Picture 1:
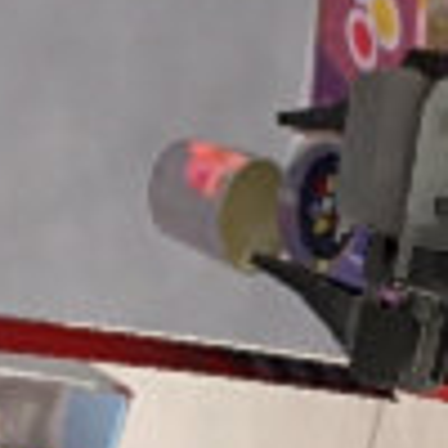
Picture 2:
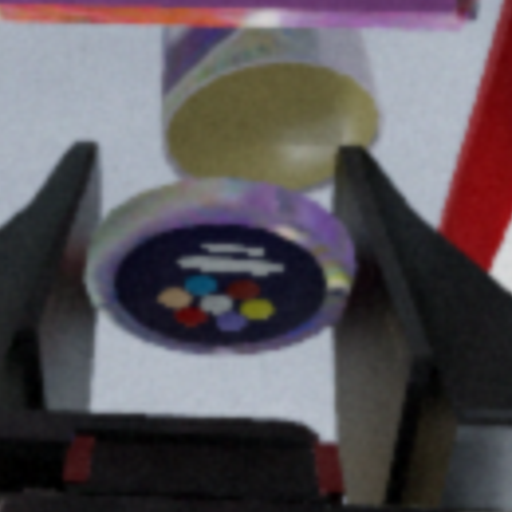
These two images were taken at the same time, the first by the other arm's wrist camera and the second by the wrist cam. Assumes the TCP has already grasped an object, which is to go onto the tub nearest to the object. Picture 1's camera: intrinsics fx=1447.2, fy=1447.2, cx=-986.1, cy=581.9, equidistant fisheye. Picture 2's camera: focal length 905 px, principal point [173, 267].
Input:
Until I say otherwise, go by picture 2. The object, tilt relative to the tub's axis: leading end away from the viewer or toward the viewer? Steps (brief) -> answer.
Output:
If it were straight, the object would be seen about 58° from end-on
It's seen about 54° from end-on
Its rear end leans 58 - 54 = 4° toward the viewer, so its leading end points away from the viewer
Final answer: Away
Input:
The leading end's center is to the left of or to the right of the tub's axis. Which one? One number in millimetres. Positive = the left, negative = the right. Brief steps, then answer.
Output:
Leading end at [220, 265], tub at [272, 138]
Gap along the axis ≈ 28.8 mm
Pushed straight on, it lands at [211, 141]
Its miss has a component of 60.7 px to the left
Scale that way ≈ 5.11 px/mm
Offset = 60.7 / 5.11 = 11.9 mm
Final answer: 11.9
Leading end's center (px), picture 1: [317, 204]
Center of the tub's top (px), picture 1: [258, 217]
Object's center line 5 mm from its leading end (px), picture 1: [327, 207]
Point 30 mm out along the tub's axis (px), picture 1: [312, 238]
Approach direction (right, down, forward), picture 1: [0.04, -0.43, 0.90]
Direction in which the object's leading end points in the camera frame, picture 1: [-0.03, -0.36, 0.93]
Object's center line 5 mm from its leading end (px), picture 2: [219, 288]
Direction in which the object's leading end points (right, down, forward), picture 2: [0.05, -0.81, 0.58]
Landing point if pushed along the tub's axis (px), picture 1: [264, 185]
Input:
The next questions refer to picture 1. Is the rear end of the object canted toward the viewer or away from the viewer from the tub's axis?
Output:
Away
